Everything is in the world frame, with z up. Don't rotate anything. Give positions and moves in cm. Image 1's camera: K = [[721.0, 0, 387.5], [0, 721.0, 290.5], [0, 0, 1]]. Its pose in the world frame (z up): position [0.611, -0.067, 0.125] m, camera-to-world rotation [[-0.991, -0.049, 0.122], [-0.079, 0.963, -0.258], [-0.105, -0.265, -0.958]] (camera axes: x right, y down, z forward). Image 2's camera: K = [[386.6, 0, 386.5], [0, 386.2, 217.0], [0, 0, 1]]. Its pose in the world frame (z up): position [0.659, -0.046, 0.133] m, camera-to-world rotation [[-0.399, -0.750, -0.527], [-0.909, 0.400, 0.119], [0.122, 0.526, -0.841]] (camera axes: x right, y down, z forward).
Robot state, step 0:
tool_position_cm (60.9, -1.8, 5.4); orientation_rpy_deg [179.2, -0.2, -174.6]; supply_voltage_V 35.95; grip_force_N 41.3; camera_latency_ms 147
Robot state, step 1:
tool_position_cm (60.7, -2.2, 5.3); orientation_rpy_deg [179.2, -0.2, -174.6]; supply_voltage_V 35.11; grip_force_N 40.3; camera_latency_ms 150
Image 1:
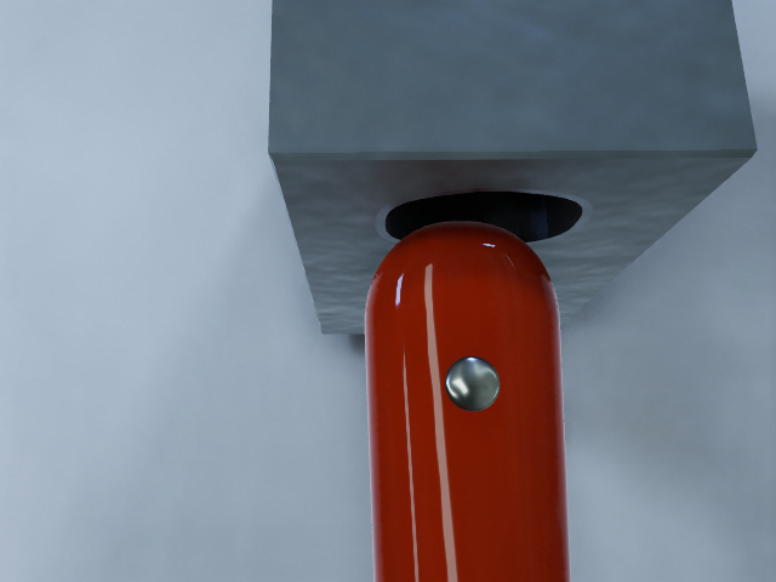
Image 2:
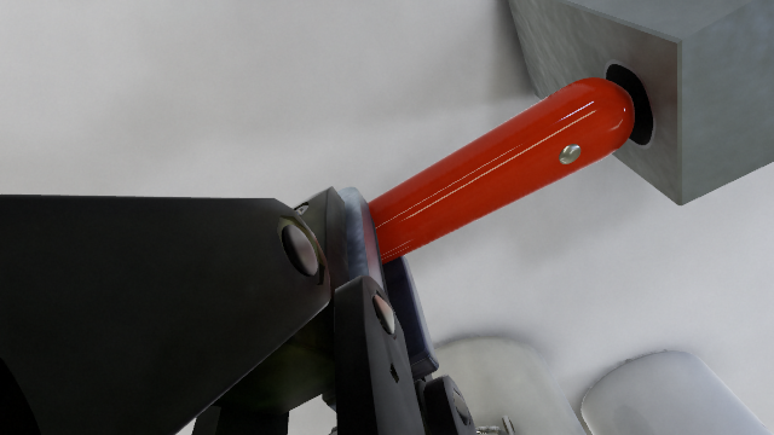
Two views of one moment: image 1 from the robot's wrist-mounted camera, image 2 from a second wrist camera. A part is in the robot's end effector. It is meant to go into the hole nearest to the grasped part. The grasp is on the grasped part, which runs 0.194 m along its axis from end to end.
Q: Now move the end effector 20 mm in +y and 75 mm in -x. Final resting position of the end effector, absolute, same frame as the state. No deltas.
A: (53.2, -0.2, 5.3)
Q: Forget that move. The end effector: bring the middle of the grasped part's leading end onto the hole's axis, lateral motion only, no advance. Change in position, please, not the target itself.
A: (-0.3, 0.0, -0.2)
